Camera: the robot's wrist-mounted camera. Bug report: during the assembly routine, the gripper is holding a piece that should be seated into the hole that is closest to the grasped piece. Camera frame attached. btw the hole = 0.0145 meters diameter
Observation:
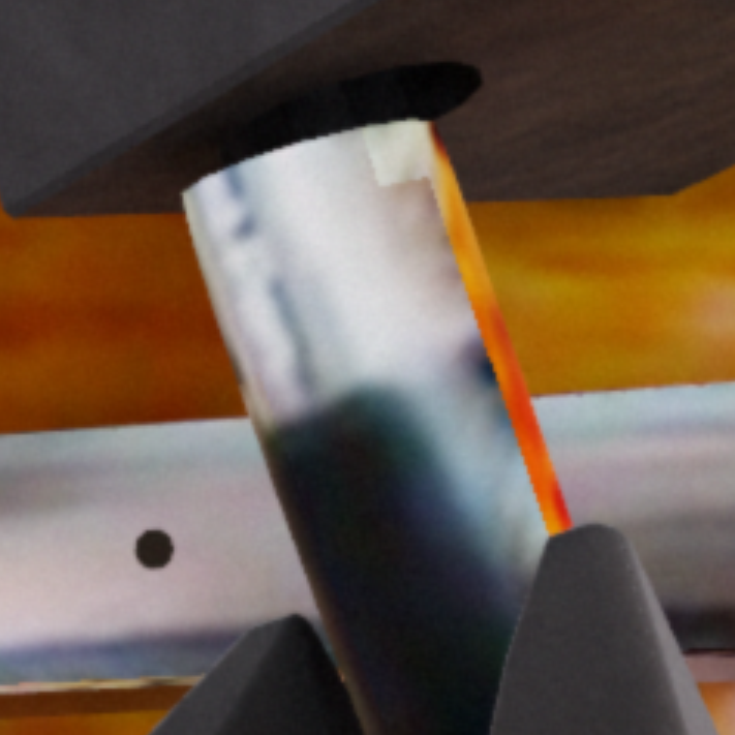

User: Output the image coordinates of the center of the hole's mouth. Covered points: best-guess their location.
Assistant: (351, 117)

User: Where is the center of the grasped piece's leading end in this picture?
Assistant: (308, 157)

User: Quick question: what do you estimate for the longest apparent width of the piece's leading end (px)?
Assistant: 264 px

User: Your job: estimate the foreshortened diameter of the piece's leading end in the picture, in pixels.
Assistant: 43 px

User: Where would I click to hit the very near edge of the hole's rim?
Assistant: (340, 80)

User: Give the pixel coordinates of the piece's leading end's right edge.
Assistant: (436, 115)

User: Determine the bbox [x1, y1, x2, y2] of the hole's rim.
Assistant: [217, 61, 482, 171]

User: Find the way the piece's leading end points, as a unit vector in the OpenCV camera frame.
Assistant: [-0.31, -0.95, 0.06]

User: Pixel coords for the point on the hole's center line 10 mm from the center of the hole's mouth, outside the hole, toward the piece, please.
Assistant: (409, 300)

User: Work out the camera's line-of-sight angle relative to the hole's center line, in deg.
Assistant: 75.0 deg

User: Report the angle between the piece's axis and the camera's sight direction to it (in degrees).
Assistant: 81.0 deg

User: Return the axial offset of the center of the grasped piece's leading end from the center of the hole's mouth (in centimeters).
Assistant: 0.22 cm

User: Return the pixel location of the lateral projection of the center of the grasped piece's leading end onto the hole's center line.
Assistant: (364, 158)

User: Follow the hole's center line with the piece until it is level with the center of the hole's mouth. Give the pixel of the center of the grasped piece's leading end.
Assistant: (294, 115)

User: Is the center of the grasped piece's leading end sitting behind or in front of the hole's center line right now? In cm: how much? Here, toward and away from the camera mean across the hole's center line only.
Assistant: in front, 0.37 cm

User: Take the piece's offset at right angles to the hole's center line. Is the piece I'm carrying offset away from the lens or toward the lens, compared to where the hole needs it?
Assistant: It's offset toward the lens.

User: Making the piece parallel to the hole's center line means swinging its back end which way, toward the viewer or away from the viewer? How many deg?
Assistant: toward, 5.4 deg

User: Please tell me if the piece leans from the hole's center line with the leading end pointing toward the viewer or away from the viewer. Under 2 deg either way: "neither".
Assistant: toward

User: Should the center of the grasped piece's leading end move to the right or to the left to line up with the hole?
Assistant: right

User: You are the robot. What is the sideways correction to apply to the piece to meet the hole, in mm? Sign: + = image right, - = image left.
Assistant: +2.7 mm
